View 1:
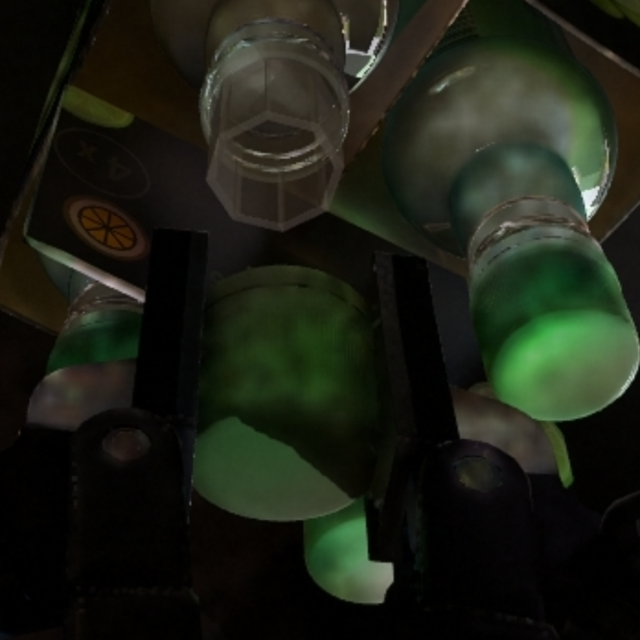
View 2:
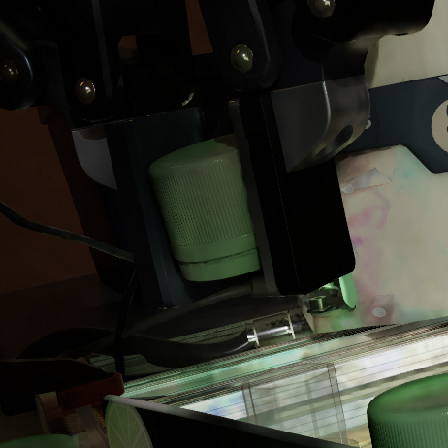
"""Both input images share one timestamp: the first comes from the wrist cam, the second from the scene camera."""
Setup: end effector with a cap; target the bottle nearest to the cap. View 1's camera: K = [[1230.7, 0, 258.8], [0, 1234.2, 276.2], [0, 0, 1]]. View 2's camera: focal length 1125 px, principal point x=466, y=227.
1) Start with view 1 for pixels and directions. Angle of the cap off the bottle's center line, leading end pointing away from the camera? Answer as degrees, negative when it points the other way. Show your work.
If it were straight, the cap would be seen about 37° from end-on
It's seen about 47° from end-on
Its back end leans 47 - 37 = 10° away from the camera, so its leading end points towards the camera
So: -10
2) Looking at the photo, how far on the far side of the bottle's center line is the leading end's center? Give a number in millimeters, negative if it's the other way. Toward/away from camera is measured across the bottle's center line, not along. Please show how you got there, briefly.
View 1: leading end at x=282, y=329, bottle at x=274, y=173
View 2: leading end at x=245, y=257, bottle at x=288, y=375
Let g be the gap along the axis, d the offset away from view 1's camera, and s the offset to the right in view 1
s ≈ 0.9 mm
In view 1 it looks 21.1 mm out along the axis: 0.5 g + 0.87 d = 21.1
In view 2 it looks 24.5 mm out along the axis: 0.98 g - 0.18 d - 0.1 s = 24.5
Solving: g = 26.7 mm, d = 8.9 mm
So: 8.9
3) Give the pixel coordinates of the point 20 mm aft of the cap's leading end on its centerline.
x=281, y=448
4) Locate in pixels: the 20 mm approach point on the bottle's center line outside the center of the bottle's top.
x=274, y=246
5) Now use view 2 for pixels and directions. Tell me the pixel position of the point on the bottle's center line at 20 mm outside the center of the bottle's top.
x=269, y=281
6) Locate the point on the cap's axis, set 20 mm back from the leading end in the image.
x=215, y=161
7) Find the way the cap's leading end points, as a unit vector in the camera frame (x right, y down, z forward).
[0.24, 0.93, 0.27]
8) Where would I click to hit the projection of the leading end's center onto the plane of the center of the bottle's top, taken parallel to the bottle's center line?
x=271, y=387
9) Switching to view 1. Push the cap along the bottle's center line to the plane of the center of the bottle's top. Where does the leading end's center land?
x=281, y=224
